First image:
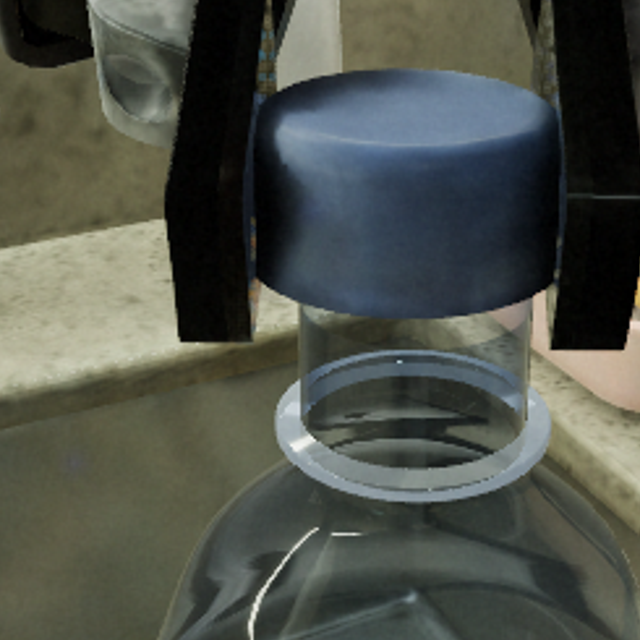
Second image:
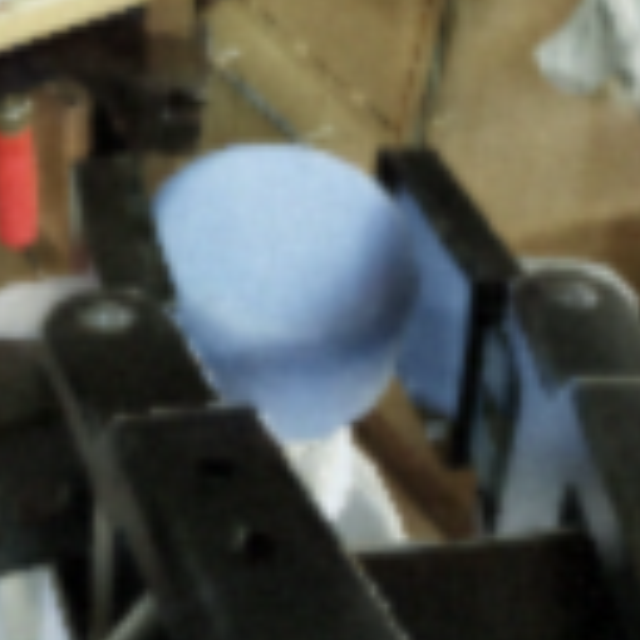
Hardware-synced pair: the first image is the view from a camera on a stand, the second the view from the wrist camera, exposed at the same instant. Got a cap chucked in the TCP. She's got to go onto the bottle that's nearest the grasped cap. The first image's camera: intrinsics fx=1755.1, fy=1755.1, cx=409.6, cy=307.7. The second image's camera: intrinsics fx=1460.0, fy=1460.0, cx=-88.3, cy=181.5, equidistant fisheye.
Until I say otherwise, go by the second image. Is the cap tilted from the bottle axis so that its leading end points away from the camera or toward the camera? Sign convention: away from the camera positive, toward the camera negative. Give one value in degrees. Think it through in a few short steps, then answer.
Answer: If it were straight, the cap would be seen about 40° from end-on
It's seen about 37° from end-on
Its back end leans 40 - 37 = 3° toward the camera, so its leading end points away from the camera
Answer: 3
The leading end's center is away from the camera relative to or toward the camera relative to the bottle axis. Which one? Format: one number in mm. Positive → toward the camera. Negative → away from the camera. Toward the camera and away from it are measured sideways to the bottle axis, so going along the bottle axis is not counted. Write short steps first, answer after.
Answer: The second image: leading end at (263, 327), bottle at (238, 446)
The first image: leading end at (405, 257), bottle at (413, 408)
Let g be the gap along the axis, d the offset away from the second image's camera, and s the offset to the right in the second image
s ≈ 0.3 mm
In the second image it looks 14.0 mm out along the axis: 0.58 g + 0.81 d = 14.0
In the first image it looks 15.1 mm out along the axis: 0.86 g - 0.48 d + 0.14 s = 15.1
Solving: g = 19.4 mm, d = 3.4 mm
Answer: -3.4
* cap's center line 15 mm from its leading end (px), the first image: (407, 114)
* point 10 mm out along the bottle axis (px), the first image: (415, 325)
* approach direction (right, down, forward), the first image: [-0.02, 0.89, 0.45]
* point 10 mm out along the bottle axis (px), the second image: (247, 398)
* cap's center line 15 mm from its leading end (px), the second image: (281, 245)
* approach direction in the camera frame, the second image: [0.06, 0.71, 0.70]
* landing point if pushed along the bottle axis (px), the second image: (244, 426)
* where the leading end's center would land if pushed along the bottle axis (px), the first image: (402, 423)
